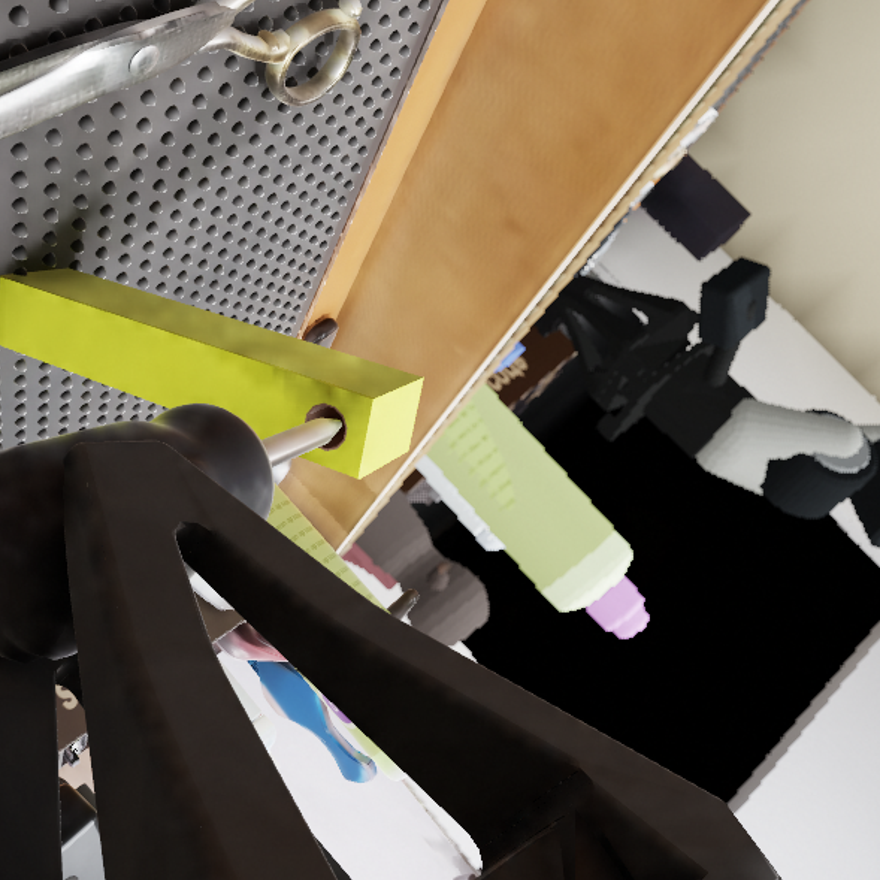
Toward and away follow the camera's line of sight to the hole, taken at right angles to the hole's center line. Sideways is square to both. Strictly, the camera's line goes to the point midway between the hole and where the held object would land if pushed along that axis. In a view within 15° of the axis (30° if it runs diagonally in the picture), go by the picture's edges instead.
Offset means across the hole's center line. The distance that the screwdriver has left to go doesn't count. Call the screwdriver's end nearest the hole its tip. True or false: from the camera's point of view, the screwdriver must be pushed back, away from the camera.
True

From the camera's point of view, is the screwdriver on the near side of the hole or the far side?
The near side.
